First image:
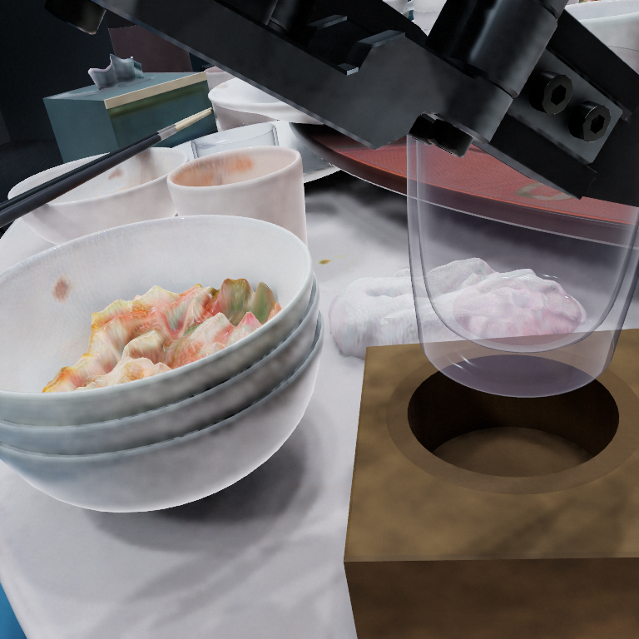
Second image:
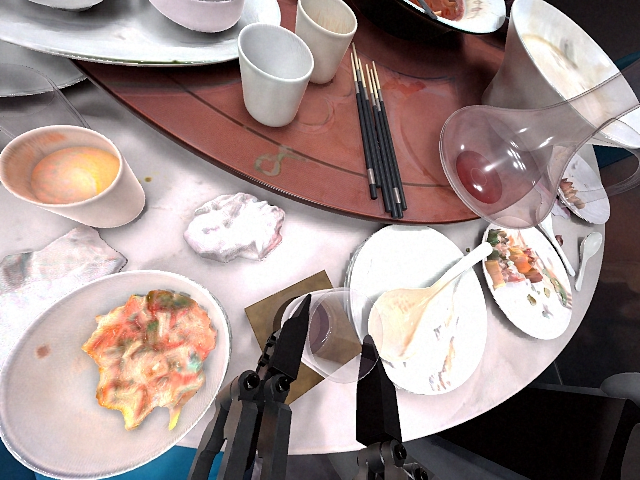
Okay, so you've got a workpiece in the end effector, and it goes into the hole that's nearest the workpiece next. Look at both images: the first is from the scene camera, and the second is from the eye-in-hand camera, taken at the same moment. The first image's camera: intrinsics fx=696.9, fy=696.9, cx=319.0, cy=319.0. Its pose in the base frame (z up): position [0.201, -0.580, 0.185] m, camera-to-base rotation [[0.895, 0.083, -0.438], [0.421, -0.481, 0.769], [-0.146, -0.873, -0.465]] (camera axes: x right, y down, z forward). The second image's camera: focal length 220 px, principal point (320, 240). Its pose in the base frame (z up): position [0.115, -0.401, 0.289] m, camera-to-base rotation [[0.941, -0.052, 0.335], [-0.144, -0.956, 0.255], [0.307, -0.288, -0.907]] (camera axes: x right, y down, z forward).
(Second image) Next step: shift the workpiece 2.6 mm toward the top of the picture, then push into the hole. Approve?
Not yet. That move goes the wrong way. Tilt the workpiece's back end 5.8° left, pivoting on its leading end. Shift the workpiece 2.6 mm toward the bottom of the picture. Then push it straight in.
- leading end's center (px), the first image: (512, 341)
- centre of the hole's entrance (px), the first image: (509, 408)
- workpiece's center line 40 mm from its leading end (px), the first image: (525, 198)
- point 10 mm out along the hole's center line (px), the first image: (508, 377)
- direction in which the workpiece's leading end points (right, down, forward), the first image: [0.08, 0.84, 0.53]
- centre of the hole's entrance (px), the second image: (302, 325)
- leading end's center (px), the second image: (307, 323)
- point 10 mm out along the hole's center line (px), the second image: (304, 326)
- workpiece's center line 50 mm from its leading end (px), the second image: (333, 329)
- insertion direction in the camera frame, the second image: [-0.31, 0.29, 0.91]
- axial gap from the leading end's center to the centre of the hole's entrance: 20.0 mm
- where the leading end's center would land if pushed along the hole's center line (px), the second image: (302, 322)
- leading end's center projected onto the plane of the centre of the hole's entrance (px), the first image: (514, 403)
